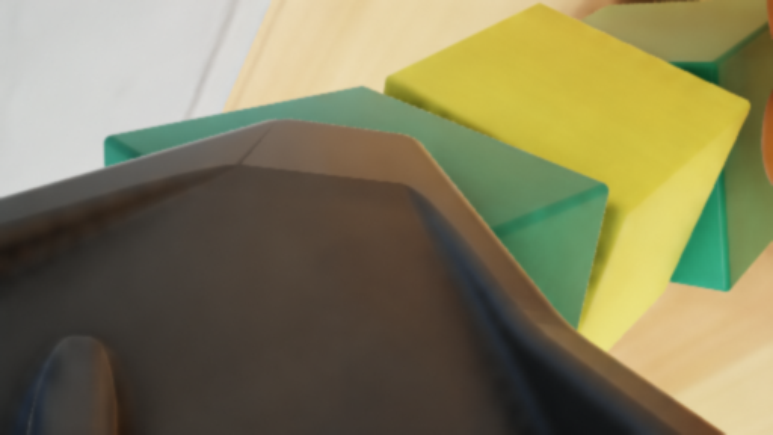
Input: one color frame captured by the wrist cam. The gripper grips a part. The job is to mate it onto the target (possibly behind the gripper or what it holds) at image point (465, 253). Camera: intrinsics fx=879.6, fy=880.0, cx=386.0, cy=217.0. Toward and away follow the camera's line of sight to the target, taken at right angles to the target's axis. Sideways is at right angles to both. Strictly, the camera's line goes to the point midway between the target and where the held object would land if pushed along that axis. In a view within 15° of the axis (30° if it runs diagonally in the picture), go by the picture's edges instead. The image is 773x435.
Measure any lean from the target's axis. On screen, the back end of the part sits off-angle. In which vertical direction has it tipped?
Up

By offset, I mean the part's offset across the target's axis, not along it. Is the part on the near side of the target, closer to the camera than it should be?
Yes

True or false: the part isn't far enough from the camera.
True

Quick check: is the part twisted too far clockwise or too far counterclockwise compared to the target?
counterclockwise
